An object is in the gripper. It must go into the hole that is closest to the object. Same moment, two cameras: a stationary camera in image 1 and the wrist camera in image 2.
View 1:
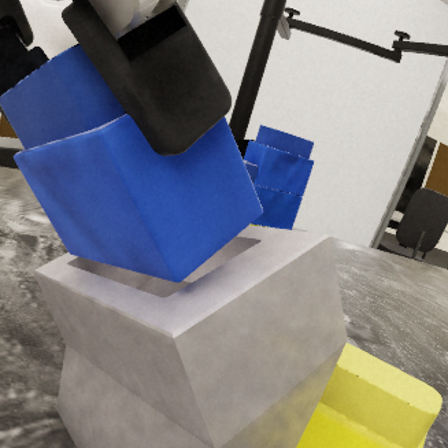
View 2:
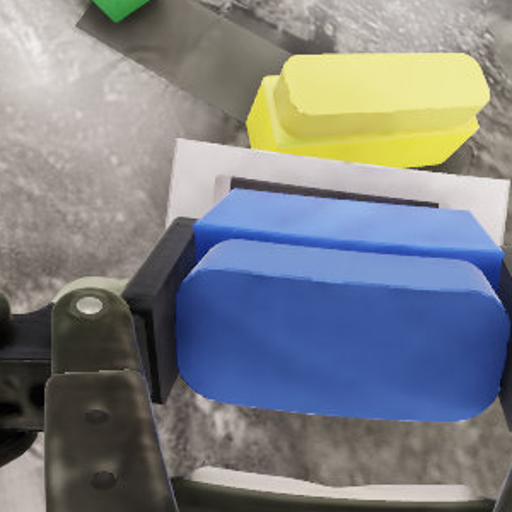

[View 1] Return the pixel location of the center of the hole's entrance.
(150, 252)

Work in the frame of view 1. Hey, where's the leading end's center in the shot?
(153, 234)

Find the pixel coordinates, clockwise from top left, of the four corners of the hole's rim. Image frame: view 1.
(65, 263), (142, 224), (263, 240), (164, 298)

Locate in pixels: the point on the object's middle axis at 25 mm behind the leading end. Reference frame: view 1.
(114, 159)

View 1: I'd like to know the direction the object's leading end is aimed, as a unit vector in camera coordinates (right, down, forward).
[0.40, 0.77, 0.49]

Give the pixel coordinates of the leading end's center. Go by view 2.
(346, 258)

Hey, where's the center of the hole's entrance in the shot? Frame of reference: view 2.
(324, 250)

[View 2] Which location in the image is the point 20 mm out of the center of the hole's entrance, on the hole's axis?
(320, 261)

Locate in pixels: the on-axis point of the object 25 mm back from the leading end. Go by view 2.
(344, 291)

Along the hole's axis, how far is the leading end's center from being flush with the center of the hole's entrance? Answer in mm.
6.7 mm

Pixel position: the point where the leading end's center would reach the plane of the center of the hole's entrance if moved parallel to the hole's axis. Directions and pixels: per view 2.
(347, 254)

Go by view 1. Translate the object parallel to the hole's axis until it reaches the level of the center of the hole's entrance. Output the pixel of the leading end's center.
(160, 255)

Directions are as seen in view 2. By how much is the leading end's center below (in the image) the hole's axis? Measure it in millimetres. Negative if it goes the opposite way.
+1.1

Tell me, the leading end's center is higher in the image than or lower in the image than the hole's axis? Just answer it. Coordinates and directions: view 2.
Lower

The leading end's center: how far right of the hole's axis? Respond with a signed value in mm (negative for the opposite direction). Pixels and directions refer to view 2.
+6.1

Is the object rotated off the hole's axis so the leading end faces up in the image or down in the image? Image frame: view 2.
Up

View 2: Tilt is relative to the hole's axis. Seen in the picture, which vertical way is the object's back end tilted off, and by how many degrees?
Down, 9°
